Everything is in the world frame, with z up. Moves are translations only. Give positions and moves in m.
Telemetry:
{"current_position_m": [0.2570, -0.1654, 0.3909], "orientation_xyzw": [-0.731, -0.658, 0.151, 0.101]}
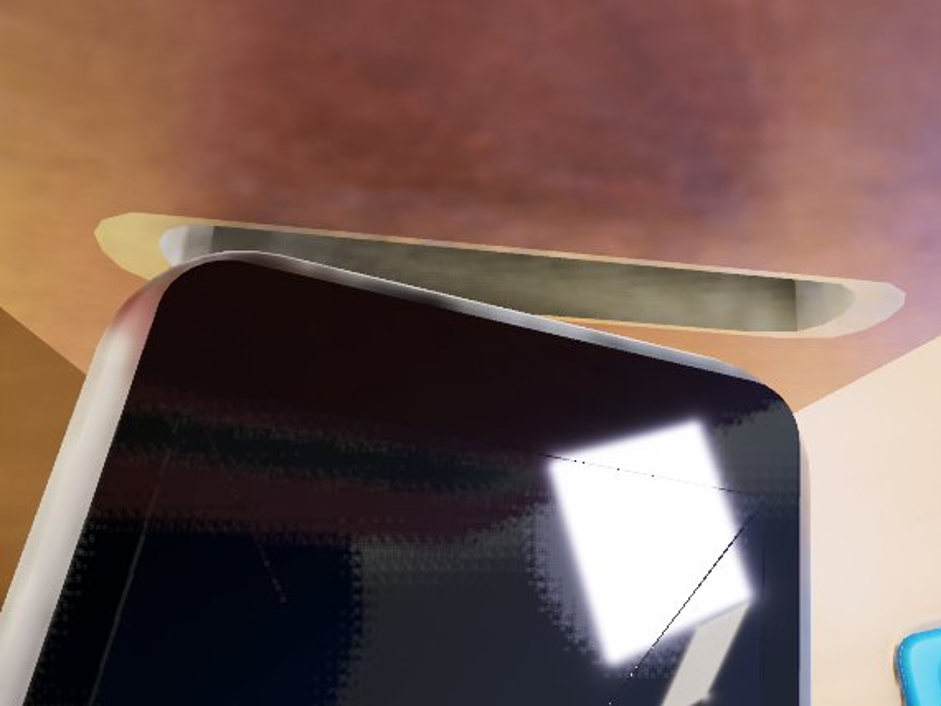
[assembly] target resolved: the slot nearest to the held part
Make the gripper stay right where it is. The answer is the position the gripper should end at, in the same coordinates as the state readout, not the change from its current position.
[0.2570, -0.1654, 0.3909]
